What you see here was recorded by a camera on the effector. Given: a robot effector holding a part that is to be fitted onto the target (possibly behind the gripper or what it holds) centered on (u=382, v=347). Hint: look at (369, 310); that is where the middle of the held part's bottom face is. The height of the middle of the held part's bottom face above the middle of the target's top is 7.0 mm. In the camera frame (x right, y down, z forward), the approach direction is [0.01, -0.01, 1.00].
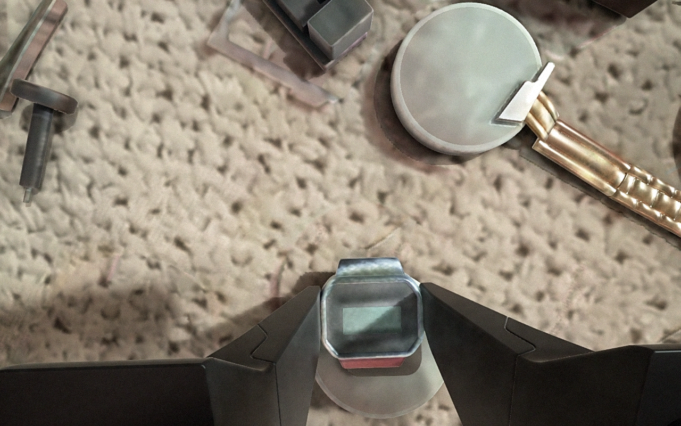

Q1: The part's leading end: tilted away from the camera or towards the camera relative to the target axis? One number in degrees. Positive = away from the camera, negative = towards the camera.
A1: 0
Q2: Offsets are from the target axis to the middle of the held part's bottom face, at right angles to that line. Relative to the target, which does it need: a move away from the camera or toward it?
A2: away
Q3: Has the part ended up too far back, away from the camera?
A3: No
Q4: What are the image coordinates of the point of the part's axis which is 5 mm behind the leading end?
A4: (371, 315)
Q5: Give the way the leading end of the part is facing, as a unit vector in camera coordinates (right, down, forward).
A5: [0.00, -0.02, 1.00]
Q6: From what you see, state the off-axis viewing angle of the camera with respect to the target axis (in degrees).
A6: 25 deg
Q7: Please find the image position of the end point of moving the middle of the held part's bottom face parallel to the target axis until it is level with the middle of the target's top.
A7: (368, 304)
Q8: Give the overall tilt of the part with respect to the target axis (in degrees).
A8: 1 deg
